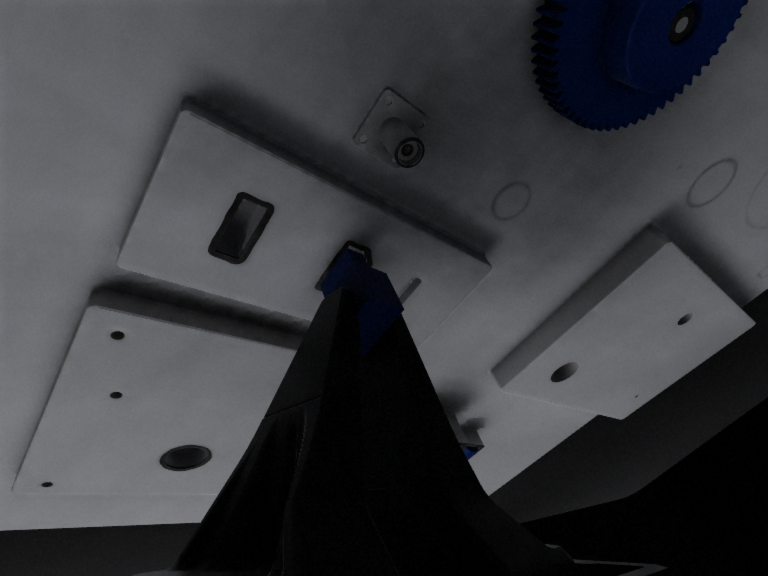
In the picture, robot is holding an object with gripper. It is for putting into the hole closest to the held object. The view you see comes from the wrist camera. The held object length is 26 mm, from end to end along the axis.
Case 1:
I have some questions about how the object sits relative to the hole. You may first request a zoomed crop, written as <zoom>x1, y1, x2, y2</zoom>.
<zoom>260, 170, 430, 340</zoom>
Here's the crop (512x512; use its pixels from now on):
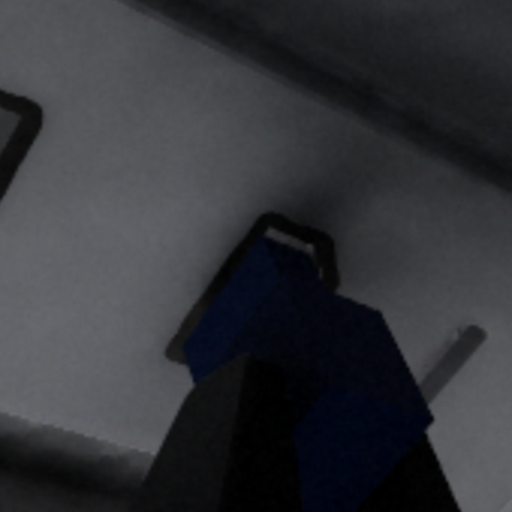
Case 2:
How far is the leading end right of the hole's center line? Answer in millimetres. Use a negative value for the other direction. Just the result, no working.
-0.8
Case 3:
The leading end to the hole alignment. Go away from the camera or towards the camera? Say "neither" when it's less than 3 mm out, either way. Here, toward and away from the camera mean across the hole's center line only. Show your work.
Leading end at (252, 303), hole at (260, 304)
Gap along the axis ≈ 3.8 mm
Pushed straight in, it lands at (244, 282)
Its miss has a component of 26.5 px towards the camera
Scale that way ≈ 6.87 px/mm
Offset = 26.5 / 6.87 = 3.9 mm
Answer: away
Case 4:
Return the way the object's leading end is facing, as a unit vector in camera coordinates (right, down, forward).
[-0.31, -0.65, 0.70]
